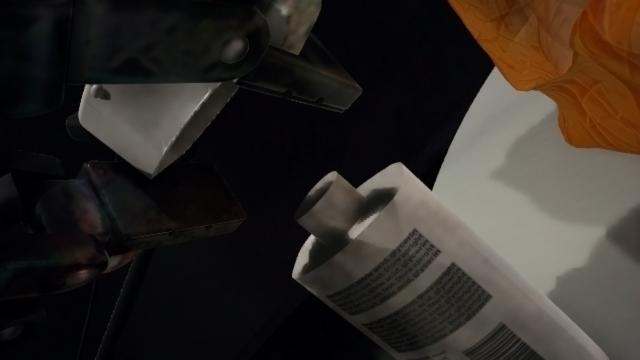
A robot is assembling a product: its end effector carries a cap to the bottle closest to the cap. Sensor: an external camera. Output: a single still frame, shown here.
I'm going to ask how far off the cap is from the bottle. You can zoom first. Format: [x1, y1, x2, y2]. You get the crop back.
[80, 0, 400, 320]
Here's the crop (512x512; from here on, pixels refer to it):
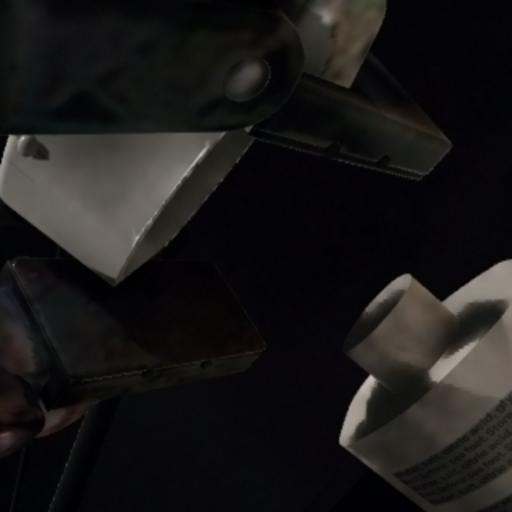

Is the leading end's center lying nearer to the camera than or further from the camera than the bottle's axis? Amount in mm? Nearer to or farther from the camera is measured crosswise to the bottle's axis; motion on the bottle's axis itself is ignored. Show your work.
Leading end at [210, 176], bottle at [375, 312]
Gap along the axis ≈ 34.9 mm
Pushed straight on, it lands at [382, 323]
Its miss has a component of 12.3 px nearer to the camera
Scale that way ≈ 1.28 px/mm
Offset = 12.3 / 1.28 = 9.6 mm
=> nearer, 9.6 mm
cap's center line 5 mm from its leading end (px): [184, 153]
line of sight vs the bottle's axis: 78°
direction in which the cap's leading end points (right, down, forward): [0.74, 0.65, 0.19]
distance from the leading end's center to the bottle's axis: 9.6 mm
